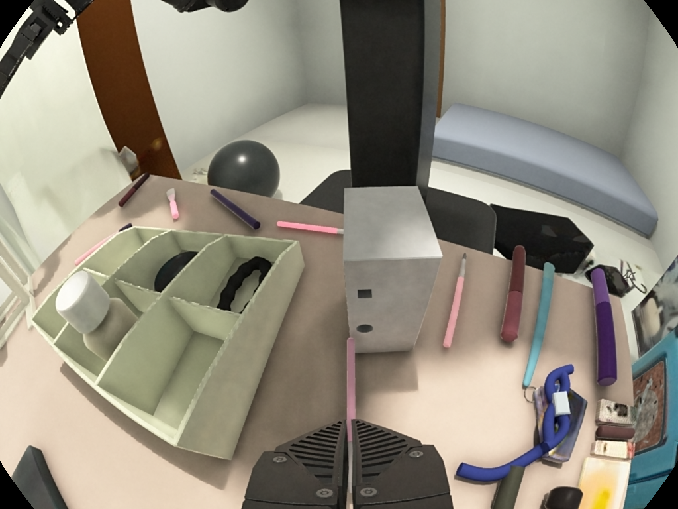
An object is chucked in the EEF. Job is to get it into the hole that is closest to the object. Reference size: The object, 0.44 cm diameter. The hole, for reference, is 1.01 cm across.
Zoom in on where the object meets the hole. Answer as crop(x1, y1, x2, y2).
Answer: crop(290, 290, 390, 390)
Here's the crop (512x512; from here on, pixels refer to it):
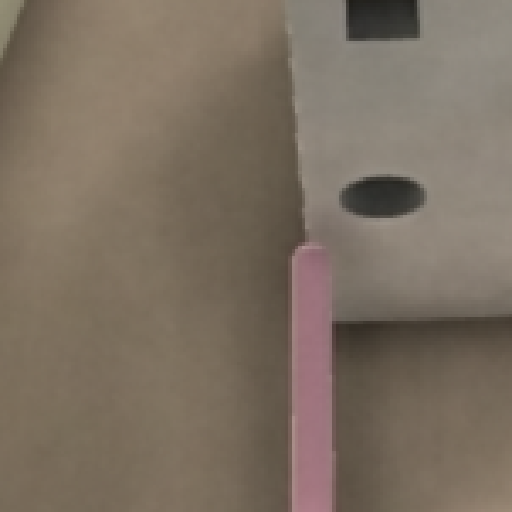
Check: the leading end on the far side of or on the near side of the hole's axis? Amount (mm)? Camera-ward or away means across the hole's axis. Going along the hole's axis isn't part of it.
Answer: far side, 8 mm
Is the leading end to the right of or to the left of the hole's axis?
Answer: left
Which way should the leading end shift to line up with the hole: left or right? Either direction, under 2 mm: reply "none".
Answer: right
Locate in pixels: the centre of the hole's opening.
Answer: (382, 197)
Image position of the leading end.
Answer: (311, 249)
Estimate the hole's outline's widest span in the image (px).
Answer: 88 px
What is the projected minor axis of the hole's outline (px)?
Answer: 43 px
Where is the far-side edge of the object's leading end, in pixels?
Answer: (312, 257)
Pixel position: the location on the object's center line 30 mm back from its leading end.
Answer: (312, 490)
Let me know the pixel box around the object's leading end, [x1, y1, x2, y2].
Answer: [293, 241, 330, 257]
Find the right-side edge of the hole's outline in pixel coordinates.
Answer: (427, 196)
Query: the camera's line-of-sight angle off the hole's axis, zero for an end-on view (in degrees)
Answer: 61°
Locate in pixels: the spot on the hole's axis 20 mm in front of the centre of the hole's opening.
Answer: (387, 357)
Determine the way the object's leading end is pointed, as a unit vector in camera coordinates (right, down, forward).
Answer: [0.02, -0.72, 0.70]
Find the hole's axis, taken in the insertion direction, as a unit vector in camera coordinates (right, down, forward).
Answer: [0.03, -0.71, 0.71]
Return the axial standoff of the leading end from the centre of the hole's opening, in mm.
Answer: 2 mm
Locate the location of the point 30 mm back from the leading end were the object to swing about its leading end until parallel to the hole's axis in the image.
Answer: (310, 489)
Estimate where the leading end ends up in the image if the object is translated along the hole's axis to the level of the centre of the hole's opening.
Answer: (311, 232)
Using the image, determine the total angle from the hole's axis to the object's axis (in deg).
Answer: 1°
